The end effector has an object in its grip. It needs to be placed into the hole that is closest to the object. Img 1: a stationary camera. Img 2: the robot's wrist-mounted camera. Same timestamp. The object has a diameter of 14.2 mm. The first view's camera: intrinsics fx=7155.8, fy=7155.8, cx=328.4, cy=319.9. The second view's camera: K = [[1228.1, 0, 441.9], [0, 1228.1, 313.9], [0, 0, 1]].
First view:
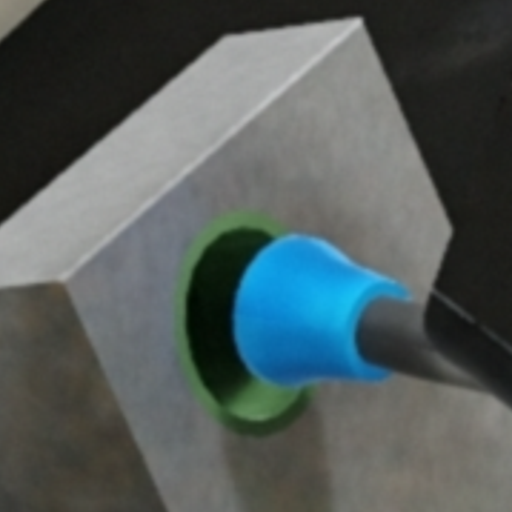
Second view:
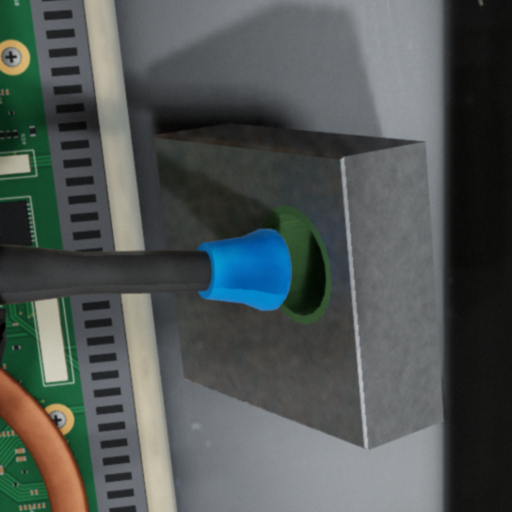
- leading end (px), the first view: (280, 308)
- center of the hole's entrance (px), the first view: (251, 323)
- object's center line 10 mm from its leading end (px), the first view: (354, 324)
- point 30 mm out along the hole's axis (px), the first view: (489, 298)
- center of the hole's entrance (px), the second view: (294, 265)
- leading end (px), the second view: (276, 269)
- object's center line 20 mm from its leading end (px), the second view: (167, 271)
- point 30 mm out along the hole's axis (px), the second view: (146, 302)
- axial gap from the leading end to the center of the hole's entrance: 4.9 mm
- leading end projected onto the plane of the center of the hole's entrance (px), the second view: (299, 263)
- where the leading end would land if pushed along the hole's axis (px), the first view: (242, 312)

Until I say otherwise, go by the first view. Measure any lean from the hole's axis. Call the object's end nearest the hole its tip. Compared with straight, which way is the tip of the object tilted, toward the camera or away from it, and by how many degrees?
Away from the camera, 4°

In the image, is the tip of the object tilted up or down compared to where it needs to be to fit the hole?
up

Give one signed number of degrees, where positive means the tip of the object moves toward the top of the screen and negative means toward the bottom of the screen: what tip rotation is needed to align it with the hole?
-13

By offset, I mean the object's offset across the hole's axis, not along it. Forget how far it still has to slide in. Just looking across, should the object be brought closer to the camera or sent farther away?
farther away

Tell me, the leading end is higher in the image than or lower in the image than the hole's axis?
higher
